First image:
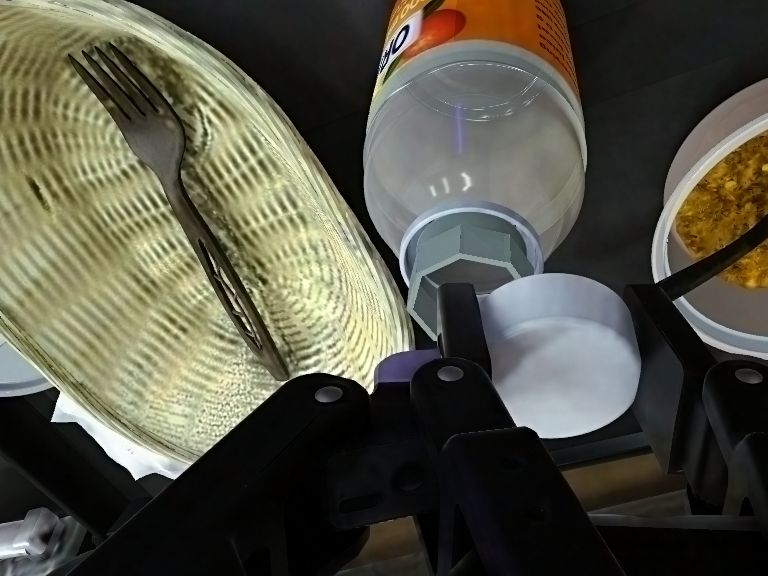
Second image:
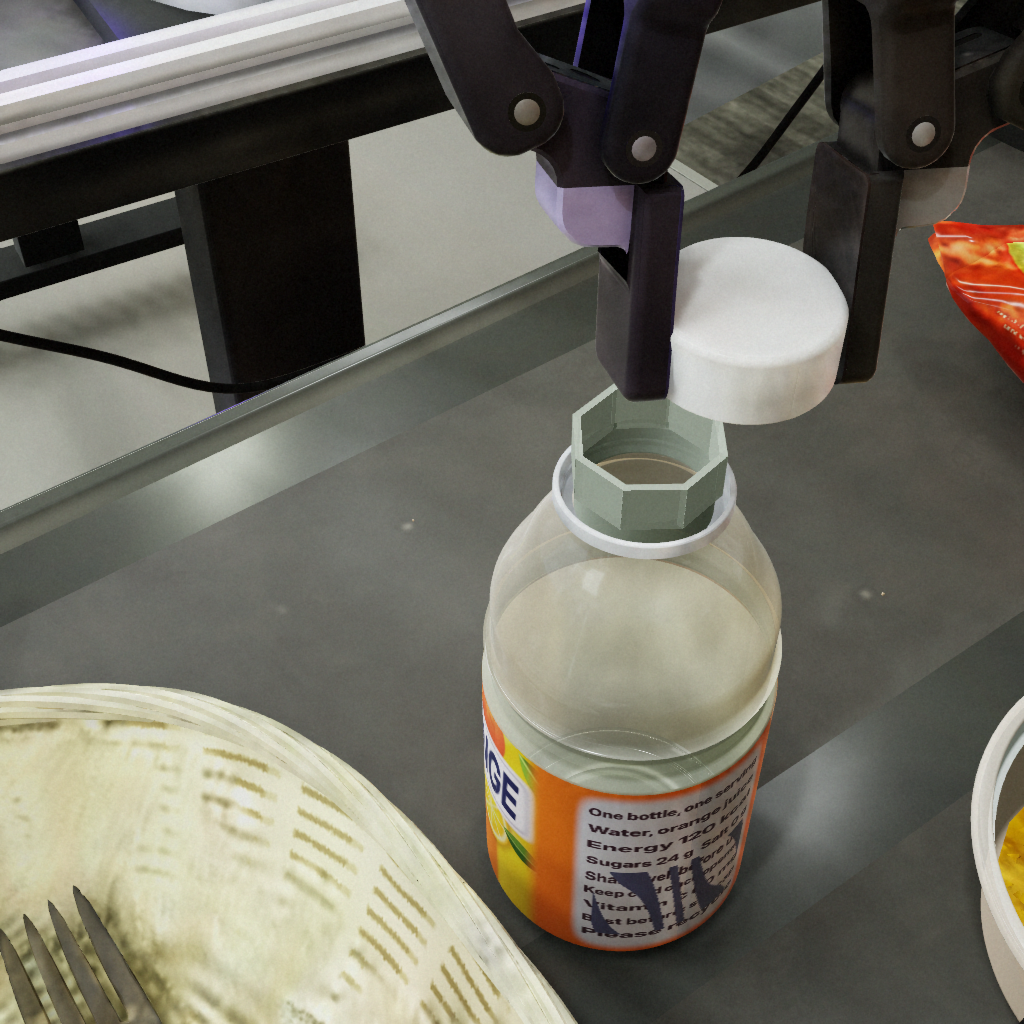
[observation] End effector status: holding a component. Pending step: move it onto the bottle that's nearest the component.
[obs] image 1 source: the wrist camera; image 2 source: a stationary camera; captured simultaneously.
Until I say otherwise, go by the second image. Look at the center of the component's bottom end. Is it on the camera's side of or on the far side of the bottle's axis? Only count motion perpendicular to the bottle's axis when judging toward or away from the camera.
Far side
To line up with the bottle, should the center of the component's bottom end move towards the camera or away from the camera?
Towards
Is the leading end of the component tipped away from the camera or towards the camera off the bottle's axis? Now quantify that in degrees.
0 deg
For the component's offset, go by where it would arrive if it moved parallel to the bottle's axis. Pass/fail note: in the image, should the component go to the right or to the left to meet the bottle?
To the left
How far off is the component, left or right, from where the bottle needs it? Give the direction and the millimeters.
13 mm right
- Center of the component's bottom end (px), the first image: (548, 335)
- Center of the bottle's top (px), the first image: (470, 304)
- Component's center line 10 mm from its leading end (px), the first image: (552, 371)
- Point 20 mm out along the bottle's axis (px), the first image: (470, 369)
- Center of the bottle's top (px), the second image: (650, 434)
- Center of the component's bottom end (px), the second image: (738, 358)
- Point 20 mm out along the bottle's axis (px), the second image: (659, 348)
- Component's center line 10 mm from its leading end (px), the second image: (745, 313)
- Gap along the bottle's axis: 1.2 cm
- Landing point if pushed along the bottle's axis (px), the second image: (729, 409)
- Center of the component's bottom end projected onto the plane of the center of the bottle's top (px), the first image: (544, 296)
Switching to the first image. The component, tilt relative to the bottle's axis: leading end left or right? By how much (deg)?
Left, 1 deg
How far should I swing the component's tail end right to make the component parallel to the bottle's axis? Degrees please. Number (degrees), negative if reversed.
-1
